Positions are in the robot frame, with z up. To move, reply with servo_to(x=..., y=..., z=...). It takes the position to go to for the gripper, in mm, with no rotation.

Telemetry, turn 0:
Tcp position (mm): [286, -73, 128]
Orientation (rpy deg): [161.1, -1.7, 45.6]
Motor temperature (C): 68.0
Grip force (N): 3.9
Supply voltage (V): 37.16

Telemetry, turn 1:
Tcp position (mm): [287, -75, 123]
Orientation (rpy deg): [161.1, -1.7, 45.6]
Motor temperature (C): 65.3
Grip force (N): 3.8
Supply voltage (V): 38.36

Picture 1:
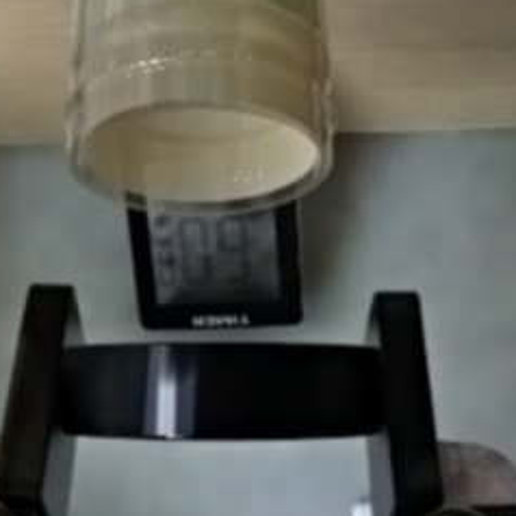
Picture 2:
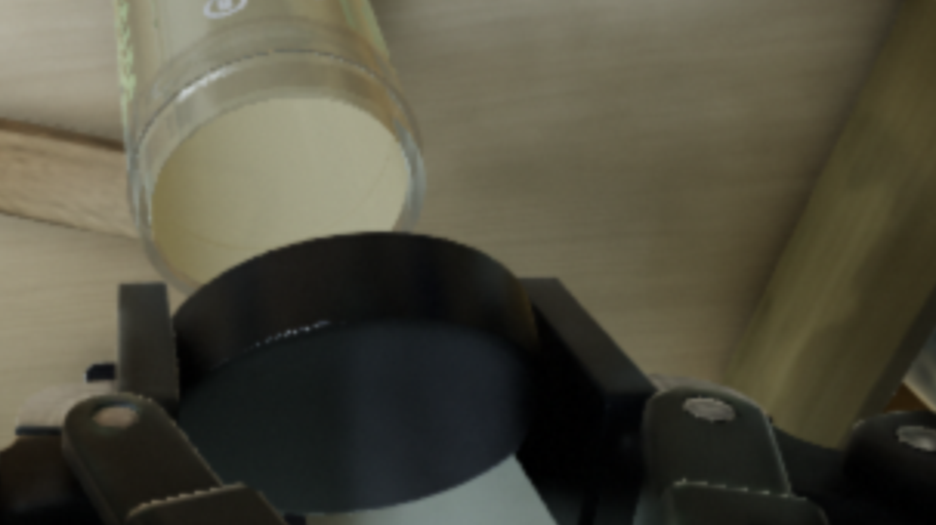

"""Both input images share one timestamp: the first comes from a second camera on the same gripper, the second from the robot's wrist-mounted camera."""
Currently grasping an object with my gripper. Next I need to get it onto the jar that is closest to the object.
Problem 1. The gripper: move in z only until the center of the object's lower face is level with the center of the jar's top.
servo_to(x=287, y=-75, z=90)

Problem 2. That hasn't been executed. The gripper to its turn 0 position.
servo_to(x=286, y=-73, z=128)

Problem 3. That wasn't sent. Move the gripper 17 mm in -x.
servo_to(x=270, y=-75, z=123)
